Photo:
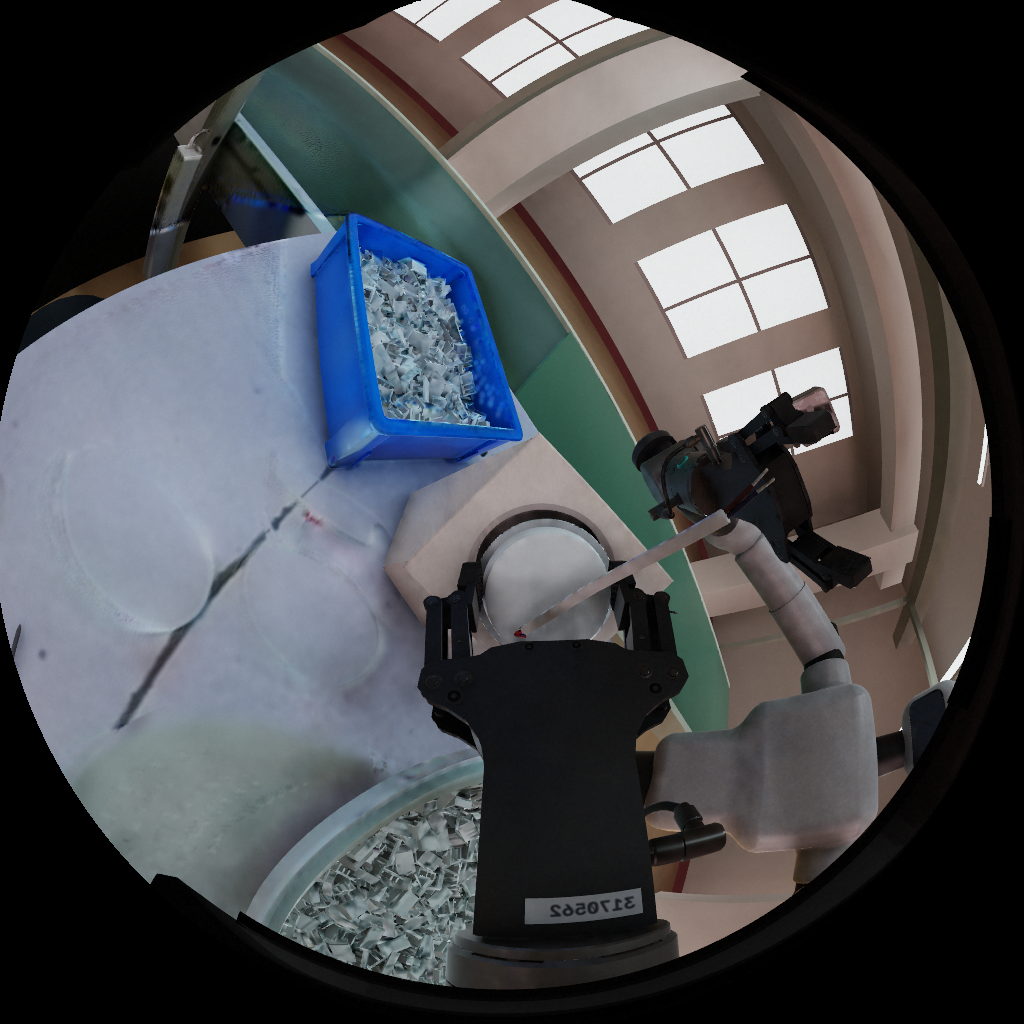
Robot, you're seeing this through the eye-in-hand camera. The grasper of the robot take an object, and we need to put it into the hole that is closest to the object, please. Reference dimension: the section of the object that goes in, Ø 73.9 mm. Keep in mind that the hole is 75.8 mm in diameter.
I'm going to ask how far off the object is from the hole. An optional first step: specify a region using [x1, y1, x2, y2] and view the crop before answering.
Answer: [380, 470, 790, 880]
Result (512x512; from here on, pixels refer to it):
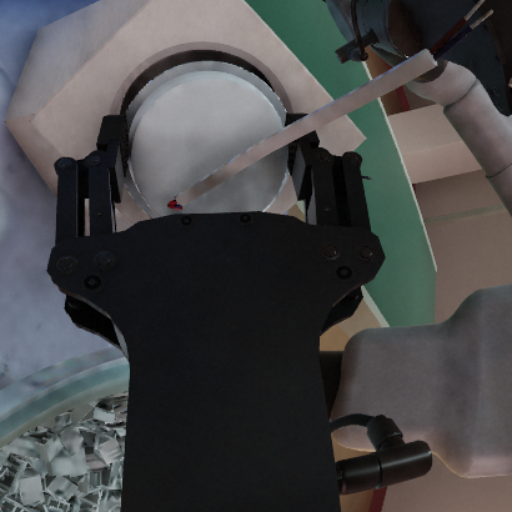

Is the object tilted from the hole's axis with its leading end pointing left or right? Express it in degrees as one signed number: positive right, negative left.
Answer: -3

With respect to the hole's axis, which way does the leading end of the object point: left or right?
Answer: left

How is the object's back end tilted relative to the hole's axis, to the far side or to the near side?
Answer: near side

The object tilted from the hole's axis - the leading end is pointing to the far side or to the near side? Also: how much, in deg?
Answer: 10° to the far side

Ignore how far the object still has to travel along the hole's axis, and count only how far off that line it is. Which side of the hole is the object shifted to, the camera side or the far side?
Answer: The far side, 3 mm.

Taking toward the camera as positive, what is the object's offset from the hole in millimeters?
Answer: -3 mm

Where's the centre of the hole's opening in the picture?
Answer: (201, 136)

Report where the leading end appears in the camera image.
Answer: (206, 149)

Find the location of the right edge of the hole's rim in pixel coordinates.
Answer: (287, 125)

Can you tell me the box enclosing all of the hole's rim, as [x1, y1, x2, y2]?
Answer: [114, 49, 287, 215]

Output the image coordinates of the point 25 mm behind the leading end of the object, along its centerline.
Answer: (212, 159)

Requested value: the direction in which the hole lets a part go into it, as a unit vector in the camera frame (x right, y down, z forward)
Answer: [0.05, -0.11, 0.99]

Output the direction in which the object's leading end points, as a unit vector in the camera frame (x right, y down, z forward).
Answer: [0.01, 0.08, 1.00]

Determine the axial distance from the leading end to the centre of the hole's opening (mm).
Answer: 9

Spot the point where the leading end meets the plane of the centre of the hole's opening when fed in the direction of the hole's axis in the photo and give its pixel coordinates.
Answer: (205, 143)
